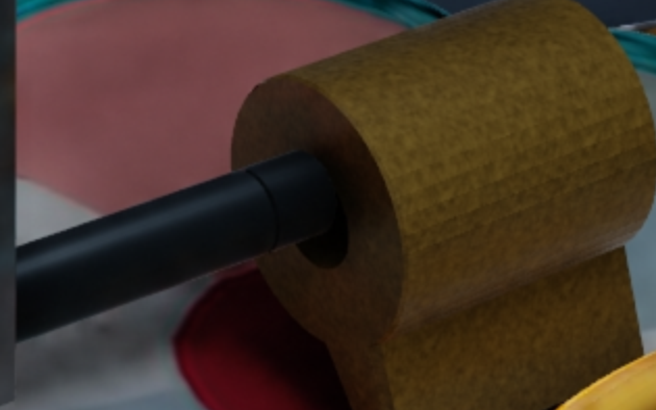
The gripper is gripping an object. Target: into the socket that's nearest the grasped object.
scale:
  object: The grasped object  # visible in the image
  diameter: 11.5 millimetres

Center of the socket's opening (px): [313, 215]
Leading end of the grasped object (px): [311, 190]
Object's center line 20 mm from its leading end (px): [188, 234]
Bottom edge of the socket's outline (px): [333, 268]
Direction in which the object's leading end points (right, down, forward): [0.83, -0.29, 0.47]
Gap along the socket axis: 1.1 mm
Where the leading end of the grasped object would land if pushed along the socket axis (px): [318, 188]
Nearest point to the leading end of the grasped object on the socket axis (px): [307, 217]
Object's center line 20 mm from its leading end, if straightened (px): [187, 236]
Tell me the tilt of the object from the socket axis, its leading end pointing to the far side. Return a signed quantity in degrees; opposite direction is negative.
+1.4
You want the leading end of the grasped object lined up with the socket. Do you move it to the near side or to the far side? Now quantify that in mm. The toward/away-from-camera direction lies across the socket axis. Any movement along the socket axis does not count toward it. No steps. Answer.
3.4 mm to the far side
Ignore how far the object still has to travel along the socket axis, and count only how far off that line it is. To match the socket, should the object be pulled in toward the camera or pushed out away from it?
Pushed out
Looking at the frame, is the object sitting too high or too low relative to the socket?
Too high
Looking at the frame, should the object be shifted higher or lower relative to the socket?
Lower
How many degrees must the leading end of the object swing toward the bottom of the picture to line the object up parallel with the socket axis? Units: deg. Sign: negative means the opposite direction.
-0.6
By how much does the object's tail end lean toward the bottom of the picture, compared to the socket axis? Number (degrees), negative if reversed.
-0.6
